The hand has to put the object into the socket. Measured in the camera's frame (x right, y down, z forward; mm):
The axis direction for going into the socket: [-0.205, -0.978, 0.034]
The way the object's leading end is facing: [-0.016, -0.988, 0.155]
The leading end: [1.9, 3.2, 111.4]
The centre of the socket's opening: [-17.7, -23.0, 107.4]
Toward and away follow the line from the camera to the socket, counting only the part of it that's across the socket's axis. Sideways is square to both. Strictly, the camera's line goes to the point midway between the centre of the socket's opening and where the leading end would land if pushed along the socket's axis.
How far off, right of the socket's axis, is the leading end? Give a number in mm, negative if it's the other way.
14.0
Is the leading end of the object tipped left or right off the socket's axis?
Right
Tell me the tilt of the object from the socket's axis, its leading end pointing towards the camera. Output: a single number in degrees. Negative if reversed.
-7
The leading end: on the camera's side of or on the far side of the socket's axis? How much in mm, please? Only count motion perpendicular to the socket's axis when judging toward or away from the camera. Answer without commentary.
Far side, 4.2 mm
